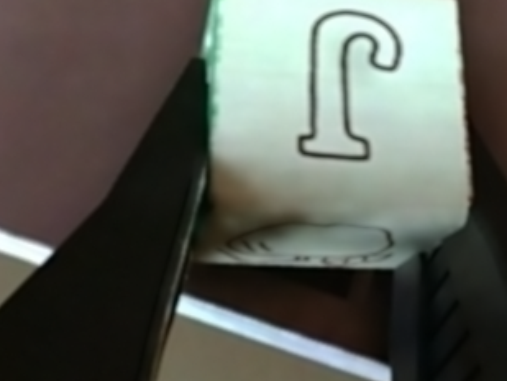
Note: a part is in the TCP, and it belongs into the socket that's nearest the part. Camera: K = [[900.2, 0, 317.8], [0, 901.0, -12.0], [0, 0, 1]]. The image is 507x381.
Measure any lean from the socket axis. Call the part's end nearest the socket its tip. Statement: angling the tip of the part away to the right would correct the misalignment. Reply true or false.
true
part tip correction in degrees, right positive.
3
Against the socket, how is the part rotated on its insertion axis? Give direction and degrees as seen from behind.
Anticlockwise 17°
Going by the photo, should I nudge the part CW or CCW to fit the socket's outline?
Nudge it 17° CW.
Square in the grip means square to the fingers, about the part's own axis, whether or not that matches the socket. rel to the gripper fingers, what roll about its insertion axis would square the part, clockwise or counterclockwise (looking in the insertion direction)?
clockwise
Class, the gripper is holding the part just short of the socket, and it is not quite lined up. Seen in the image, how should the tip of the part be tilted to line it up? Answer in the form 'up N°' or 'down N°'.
up 4°
